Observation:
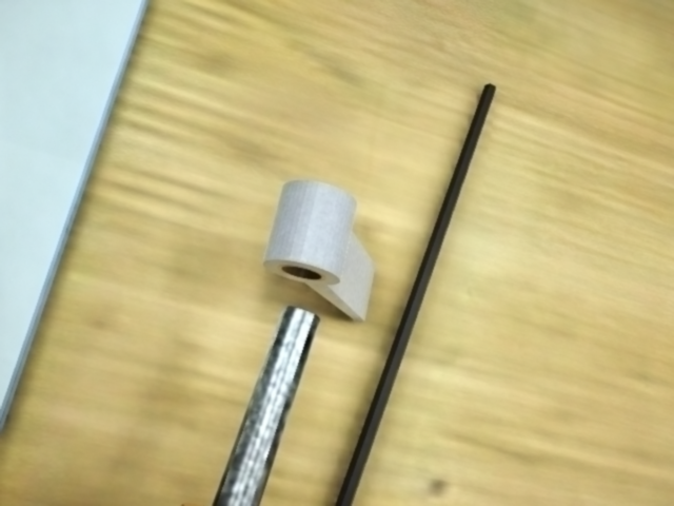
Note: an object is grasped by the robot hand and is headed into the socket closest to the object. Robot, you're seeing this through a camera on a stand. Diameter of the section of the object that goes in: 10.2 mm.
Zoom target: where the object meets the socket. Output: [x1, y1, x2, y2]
[210, 230, 450, 470]
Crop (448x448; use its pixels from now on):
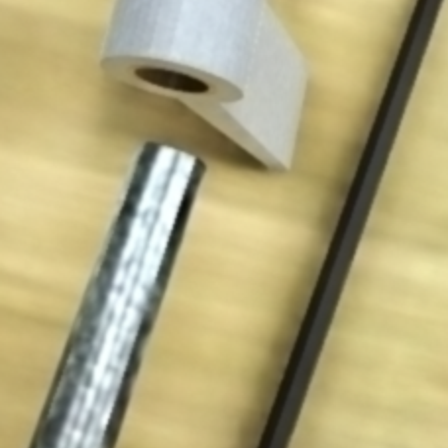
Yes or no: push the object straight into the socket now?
No. Tilt the object's back end 6° right and 6° away from the camera, pivoting on its leading end. Shift the object 3 mm left and 2 mm away from the camera. Then guide it straight in.
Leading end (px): (172, 156)
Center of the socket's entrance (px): (171, 80)
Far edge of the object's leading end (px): (169, 164)
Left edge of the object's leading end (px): (137, 144)
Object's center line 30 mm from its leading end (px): (97, 373)
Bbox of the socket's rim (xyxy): [134, 67, 208, 92]
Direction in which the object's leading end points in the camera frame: [0.29, -0.88, 0.38]
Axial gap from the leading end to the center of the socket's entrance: 11 mm
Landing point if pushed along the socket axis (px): (189, 81)
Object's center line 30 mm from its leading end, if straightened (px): (120, 379)
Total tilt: 8°
